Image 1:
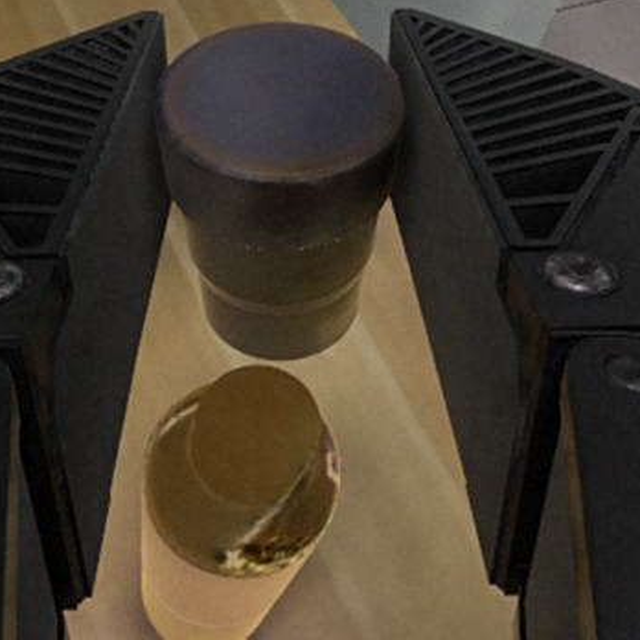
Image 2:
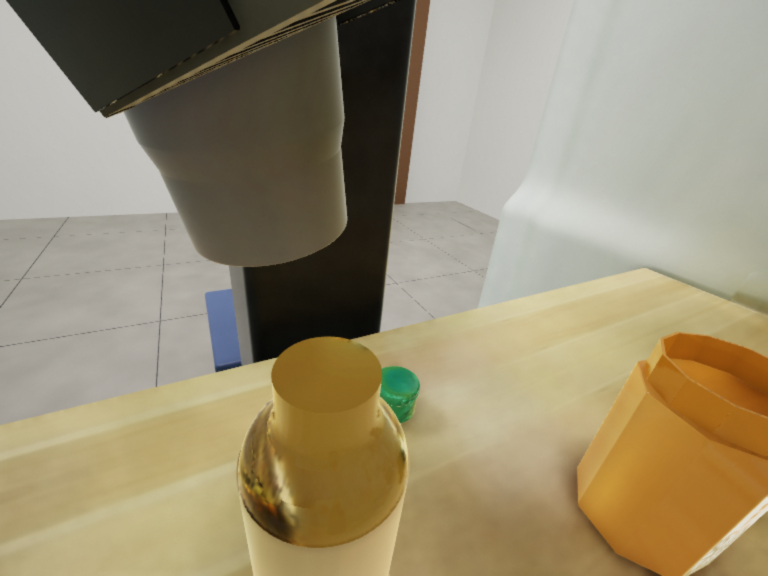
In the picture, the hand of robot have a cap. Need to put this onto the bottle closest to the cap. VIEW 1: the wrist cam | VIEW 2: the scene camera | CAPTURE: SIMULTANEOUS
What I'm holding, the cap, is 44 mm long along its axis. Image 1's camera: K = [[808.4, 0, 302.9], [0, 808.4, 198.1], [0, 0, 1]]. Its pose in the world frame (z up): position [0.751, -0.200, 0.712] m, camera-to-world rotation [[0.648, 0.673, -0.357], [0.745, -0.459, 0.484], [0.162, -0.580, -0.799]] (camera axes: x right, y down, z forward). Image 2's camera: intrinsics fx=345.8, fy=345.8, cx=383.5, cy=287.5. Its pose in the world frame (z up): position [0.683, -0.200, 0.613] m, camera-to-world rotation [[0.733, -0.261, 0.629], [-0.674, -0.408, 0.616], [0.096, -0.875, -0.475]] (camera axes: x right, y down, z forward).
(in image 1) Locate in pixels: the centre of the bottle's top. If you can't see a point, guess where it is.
(258, 423)

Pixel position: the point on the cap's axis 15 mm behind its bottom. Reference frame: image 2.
(252, 137)

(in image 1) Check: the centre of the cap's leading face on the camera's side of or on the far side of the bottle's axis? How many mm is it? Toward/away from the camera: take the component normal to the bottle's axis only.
9.8 mm to the far side

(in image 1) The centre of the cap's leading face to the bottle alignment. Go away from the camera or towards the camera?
towards

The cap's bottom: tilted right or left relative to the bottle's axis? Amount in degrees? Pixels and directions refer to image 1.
10° right

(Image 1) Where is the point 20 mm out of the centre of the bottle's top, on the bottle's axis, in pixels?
(272, 383)

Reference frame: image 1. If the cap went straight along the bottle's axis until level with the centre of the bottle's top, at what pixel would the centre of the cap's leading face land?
(258, 374)

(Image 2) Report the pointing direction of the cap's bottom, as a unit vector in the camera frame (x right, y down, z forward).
[0.03, 0.79, 0.61]

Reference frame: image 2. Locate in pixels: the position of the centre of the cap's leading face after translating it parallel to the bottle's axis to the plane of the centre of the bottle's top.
(281, 368)

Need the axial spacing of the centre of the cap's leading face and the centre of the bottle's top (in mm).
33.3

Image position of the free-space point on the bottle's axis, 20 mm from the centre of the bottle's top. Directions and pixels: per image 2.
(329, 293)

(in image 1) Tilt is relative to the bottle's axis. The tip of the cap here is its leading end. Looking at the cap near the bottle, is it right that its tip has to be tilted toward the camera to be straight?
No

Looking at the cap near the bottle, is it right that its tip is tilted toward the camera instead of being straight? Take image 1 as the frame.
Yes

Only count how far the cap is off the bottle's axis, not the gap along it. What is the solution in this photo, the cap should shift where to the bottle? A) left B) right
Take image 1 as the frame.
B

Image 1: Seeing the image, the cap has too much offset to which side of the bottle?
The left

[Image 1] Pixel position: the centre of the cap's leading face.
(280, 295)

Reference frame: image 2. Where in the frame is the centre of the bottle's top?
(327, 369)

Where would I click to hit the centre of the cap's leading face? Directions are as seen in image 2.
(273, 226)

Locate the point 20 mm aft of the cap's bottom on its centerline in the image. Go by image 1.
(279, 217)
